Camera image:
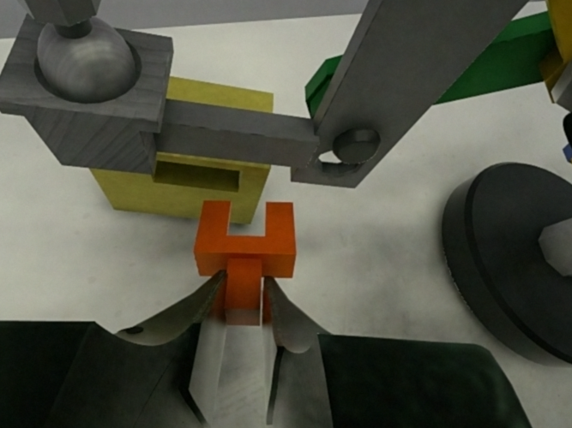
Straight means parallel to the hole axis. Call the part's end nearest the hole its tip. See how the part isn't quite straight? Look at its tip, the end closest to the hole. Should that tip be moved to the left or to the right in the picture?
Left
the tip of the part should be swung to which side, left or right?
left
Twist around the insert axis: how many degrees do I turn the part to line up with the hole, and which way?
10°, clockwise
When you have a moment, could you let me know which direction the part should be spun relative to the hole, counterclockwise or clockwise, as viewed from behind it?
Clockwise
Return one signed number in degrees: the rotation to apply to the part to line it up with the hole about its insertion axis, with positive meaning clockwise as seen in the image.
10
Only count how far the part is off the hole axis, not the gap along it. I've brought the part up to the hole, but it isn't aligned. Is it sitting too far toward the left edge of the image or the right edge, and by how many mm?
The right edge, 31.6 mm
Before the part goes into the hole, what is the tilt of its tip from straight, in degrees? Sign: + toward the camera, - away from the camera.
-18°
